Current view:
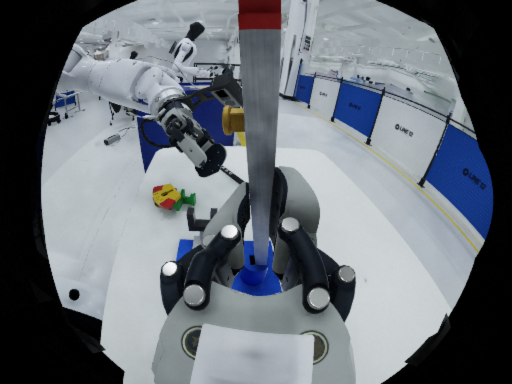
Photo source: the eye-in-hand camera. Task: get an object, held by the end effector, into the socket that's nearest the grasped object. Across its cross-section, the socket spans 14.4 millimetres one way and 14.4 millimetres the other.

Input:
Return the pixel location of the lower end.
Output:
(261, 259)

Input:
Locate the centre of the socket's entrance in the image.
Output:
(255, 259)

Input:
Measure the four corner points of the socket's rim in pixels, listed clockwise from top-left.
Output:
(249, 255), (260, 254), (262, 264), (250, 264)

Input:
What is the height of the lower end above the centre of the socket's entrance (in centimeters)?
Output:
0.44 cm

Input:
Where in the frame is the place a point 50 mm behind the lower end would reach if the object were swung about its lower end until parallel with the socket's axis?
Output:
(267, 233)

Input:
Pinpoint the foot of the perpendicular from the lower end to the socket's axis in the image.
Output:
(256, 257)

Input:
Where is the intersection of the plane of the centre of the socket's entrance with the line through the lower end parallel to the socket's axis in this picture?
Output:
(260, 261)

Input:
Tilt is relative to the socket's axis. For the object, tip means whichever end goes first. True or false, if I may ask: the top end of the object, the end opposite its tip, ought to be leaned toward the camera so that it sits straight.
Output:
False

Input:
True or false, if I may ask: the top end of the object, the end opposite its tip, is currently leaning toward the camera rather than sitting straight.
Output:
True
